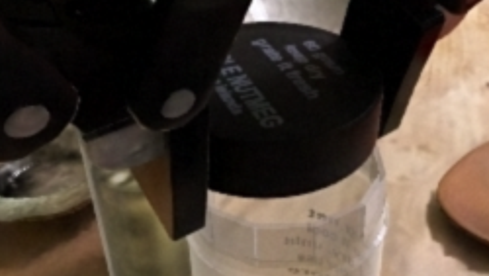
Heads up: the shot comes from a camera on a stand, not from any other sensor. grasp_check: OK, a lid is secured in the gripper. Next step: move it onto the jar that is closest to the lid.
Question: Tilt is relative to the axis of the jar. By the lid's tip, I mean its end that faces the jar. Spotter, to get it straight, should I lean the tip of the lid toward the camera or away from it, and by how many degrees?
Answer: Toward the camera, 5.0°
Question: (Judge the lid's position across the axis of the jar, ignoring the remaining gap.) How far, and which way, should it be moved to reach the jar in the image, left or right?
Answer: 3.8 mm right
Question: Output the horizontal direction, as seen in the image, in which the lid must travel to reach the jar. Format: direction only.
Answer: right
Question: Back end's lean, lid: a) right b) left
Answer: a
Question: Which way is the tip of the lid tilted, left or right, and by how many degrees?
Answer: Left, 2.0 degrees
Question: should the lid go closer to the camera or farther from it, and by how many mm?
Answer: closer to the camera, 7.4 mm
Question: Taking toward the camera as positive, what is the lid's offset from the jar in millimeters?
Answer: -7.4 mm
